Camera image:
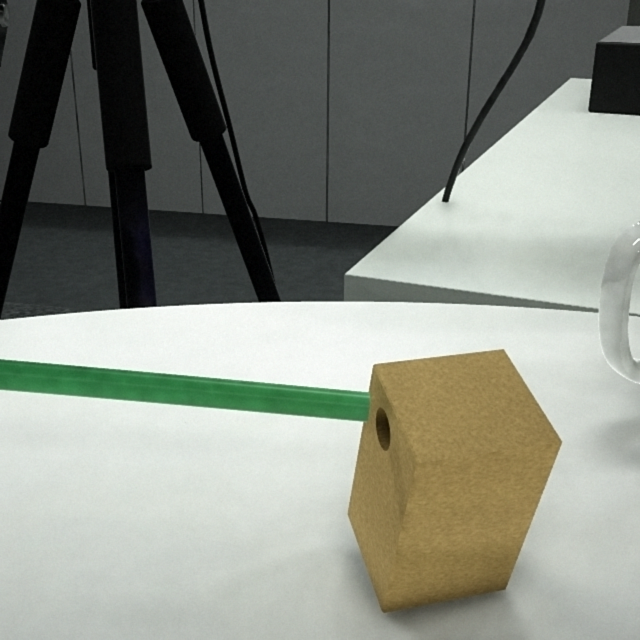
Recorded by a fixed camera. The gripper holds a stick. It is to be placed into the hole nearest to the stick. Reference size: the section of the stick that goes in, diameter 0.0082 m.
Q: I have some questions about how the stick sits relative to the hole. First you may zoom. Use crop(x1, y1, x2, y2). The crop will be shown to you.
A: crop(280, 320, 430, 470)
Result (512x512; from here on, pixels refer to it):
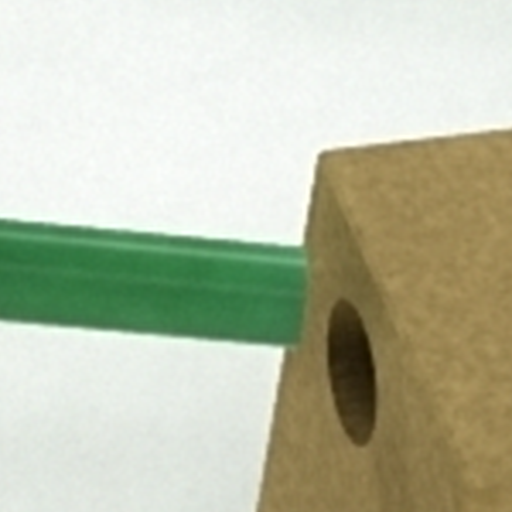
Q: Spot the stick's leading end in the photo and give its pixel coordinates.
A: (300,297)
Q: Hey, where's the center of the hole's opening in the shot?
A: (351,372)
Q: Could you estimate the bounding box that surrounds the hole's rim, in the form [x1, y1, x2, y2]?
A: [326, 298, 377, 447]
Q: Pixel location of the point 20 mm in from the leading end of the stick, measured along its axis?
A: (45,276)
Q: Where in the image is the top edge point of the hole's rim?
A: (341,297)
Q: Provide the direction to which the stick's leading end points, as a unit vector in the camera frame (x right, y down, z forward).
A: [1.00, 0.09, 0.05]
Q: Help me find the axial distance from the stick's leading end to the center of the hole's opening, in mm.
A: 4.6 mm
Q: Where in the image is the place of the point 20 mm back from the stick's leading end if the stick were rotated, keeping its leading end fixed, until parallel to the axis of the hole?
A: (52,329)
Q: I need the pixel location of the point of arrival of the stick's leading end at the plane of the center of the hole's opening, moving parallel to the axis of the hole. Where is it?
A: (356,290)
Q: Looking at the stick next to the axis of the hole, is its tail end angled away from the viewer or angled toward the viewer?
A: Away
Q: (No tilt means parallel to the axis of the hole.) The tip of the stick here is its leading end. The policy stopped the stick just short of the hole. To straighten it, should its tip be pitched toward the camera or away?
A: Its tip should be pitched away from the camera.
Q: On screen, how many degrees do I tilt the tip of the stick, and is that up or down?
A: 12°, up
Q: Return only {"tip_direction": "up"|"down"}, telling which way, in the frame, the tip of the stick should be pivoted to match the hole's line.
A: {"tip_direction": "up"}
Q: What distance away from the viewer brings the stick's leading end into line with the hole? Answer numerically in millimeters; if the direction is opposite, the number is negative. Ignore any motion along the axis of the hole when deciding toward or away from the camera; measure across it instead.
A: 4.1
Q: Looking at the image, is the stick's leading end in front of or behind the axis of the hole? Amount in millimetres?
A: In front, 4.1 mm
